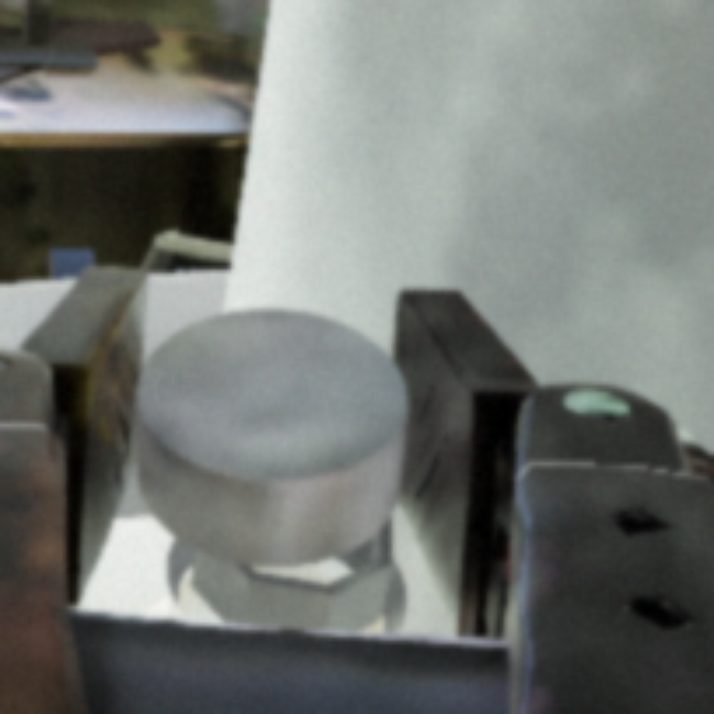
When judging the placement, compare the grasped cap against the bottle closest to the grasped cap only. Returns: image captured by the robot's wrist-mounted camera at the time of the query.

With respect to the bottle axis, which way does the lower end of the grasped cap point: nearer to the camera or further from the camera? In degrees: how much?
further, 6 degrees
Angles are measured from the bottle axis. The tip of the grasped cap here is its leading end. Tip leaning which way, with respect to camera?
Away from the camera.
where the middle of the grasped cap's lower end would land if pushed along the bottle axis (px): (259, 529)
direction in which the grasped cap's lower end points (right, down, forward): [-0.01, 0.90, 0.44]
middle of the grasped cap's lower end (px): (269, 469)
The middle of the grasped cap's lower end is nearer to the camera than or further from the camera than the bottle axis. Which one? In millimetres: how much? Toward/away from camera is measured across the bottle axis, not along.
nearer, 2.8 mm
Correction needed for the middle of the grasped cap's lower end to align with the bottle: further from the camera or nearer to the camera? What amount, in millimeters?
further, 2.8 mm
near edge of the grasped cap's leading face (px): (251, 568)
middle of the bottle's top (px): (297, 520)
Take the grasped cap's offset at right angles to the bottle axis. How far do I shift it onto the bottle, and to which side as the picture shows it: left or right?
3.9 mm to the right
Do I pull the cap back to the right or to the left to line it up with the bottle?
right
